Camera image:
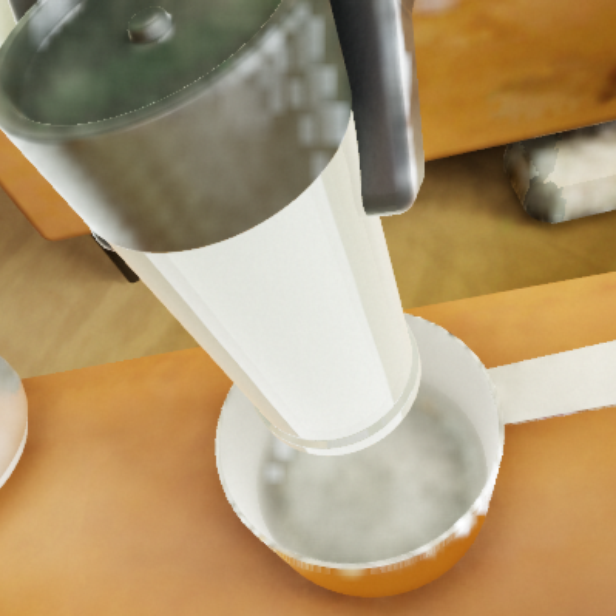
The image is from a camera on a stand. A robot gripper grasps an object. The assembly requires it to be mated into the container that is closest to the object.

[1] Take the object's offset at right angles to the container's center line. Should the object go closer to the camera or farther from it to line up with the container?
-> Closer

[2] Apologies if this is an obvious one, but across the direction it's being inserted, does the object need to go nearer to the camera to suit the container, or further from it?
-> nearer

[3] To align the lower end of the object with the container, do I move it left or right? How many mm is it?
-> right, 1 mm

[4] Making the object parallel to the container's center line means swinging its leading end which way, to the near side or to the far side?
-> near side

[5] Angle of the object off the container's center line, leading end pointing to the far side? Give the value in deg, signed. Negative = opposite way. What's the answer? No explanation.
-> 4

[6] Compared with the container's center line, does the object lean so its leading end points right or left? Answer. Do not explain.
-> right

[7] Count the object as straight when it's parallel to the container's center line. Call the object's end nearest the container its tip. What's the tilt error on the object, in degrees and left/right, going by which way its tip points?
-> 5° right

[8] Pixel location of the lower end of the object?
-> [335, 375]

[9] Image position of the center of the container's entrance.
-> [352, 420]

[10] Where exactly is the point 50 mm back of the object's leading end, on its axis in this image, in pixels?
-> [233, 183]

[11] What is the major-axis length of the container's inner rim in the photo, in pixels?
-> 283 px

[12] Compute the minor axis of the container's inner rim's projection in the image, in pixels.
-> 249 px

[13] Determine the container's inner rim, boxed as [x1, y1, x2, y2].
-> [219, 311, 499, 563]

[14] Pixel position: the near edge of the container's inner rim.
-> [396, 557]

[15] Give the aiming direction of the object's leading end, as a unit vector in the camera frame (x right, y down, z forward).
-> [0.27, 0.46, 0.84]

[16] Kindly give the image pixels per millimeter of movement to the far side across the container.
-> 4.6

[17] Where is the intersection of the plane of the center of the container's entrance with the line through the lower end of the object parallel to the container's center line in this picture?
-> [337, 382]
